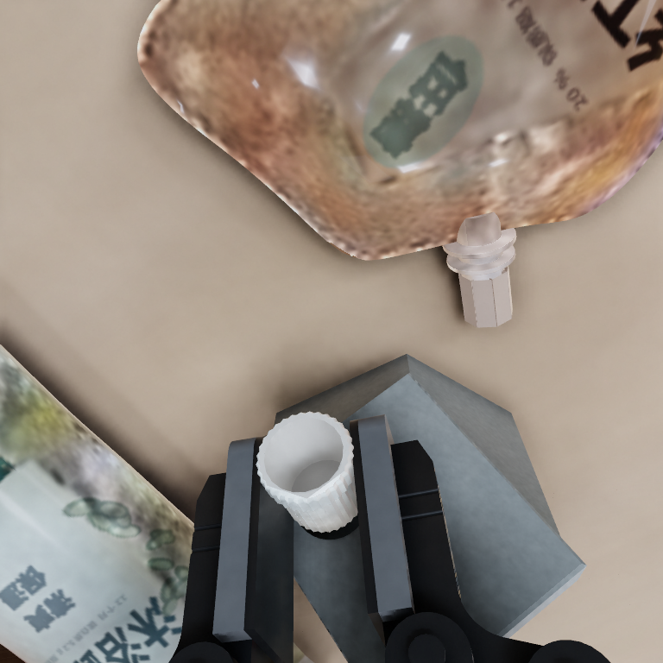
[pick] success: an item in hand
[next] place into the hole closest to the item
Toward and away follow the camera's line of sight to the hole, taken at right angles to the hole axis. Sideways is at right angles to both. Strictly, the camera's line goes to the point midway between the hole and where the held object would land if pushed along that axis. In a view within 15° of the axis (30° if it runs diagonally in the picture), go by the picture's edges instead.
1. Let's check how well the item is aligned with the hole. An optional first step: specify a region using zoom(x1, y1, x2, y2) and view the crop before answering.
zoom(240, 370, 440, 570)
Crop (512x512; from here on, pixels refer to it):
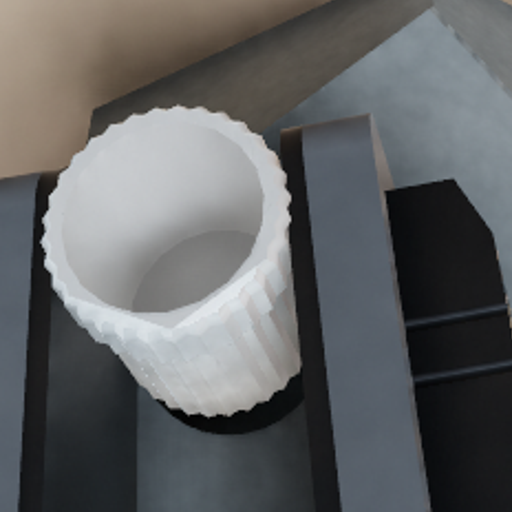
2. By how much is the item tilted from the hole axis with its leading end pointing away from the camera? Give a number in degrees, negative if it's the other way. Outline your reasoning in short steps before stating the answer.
If it were straight, the item would be seen about 21° from end-on
It's seen about 28° from end-on
Its back end leans 28 - 21 = 7° farther from the camera, so its leading end points closer to the camera
Final answer: -7
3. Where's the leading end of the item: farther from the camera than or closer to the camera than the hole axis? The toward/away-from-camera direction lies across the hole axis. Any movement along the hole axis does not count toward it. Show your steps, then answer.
Leading end at (222, 320), hole at (231, 332)
Gap along the axis ≈ 15.6 mm
Pushed straight in, it lands at (256, 378)
Its miss has a component of 51.5 px closer to the camera
Scale that way ≈ 11.24 px/mm
Offset = 51.5 / 11.24 = 4.6 mm
Final answer: Closer
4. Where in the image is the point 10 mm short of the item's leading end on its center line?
(190, 263)
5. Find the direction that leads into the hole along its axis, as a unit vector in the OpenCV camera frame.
[0.18, 0.52, 0.84]
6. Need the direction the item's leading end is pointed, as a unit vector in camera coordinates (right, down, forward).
[0.22, 0.60, 0.77]
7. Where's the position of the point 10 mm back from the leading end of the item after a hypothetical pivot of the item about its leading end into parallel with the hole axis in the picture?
(196, 277)
